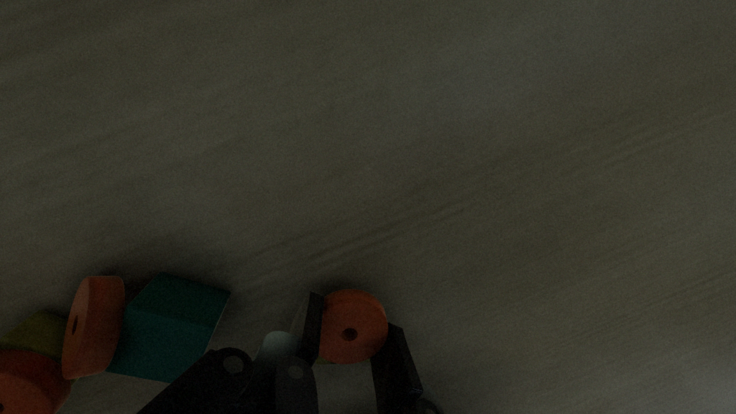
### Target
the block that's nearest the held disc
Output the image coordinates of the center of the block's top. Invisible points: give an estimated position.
(348, 341)
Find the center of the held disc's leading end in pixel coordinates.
(348, 319)
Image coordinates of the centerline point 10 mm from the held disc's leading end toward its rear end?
(349, 334)
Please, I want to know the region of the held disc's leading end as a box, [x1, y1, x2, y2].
[310, 287, 385, 348]
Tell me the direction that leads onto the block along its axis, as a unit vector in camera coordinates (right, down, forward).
[-0.18, -0.32, 0.93]
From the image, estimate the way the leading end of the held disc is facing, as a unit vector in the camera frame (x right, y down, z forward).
[-0.10, -0.33, 0.94]
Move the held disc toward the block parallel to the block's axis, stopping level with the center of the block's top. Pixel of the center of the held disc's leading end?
(348, 317)
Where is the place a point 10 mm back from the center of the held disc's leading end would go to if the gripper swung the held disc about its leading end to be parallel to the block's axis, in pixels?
(350, 334)
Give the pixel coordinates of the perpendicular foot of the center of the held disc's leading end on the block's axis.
(349, 344)
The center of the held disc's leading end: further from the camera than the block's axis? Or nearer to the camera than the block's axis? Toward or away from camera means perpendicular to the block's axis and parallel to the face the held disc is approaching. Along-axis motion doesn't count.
nearer
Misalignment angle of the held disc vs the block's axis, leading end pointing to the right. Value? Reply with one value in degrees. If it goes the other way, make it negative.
+4
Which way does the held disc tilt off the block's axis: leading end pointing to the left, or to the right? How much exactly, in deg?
4 deg right
